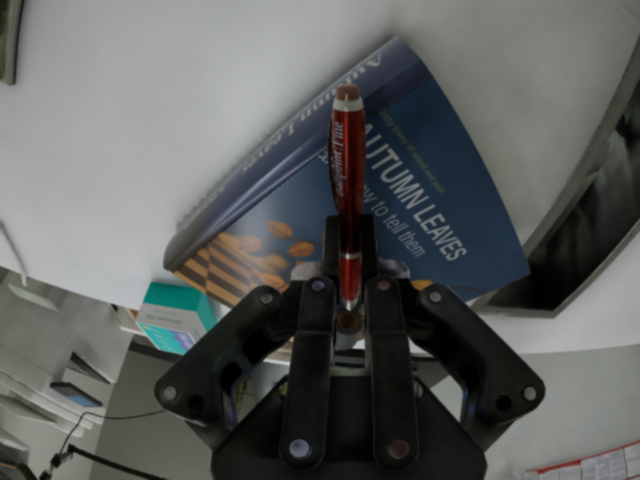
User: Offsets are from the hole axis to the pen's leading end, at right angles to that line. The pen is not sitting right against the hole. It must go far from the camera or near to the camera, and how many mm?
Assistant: Near to the camera, by 3 mm.
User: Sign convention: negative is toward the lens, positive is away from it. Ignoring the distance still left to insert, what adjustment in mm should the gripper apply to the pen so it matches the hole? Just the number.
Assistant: -3
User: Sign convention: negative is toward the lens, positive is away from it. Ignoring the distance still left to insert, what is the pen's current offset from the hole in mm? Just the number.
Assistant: 3
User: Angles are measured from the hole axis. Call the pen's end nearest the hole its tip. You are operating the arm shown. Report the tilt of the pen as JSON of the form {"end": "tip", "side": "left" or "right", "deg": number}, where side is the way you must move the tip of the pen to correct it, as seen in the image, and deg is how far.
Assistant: {"end": "tip", "side": "left", "deg": 8}
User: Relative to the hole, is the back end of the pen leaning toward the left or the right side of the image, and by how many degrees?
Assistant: Toward the left side, 8 degrees
